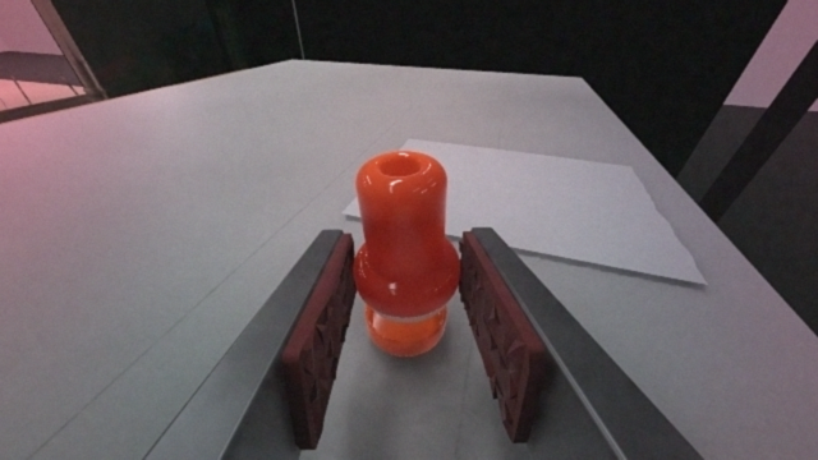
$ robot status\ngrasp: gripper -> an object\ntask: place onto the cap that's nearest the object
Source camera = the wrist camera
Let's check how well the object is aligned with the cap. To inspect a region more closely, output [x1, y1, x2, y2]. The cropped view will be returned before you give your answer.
[290, 20, 710, 440]
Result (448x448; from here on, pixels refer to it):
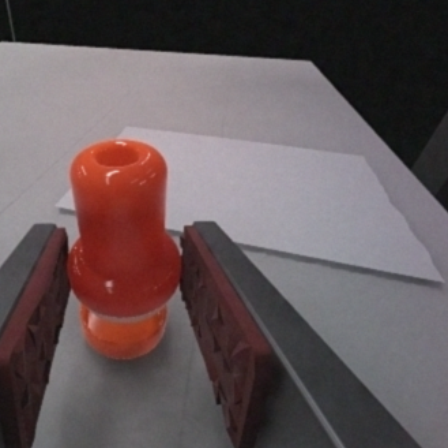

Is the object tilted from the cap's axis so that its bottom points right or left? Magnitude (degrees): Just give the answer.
3 degrees right

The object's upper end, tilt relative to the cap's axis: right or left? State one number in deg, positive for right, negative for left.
-3

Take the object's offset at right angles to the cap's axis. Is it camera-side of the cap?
Yes.

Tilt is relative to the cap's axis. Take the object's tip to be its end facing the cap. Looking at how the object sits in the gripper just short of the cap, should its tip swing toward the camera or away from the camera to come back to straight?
Its tip should swing 2° toward the camera.

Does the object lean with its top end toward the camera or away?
toward
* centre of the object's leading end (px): (125, 286)
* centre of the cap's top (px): (123, 306)
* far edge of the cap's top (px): (124, 273)
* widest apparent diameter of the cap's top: 88 px
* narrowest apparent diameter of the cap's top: 72 px
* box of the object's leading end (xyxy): [81, 255, 170, 325]
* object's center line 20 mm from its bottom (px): (121, 223)
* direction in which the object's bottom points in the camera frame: [0.04, 0.78, 0.63]
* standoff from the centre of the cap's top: 14.9 mm
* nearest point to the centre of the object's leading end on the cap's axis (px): (123, 269)
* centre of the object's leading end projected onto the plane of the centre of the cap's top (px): (125, 322)
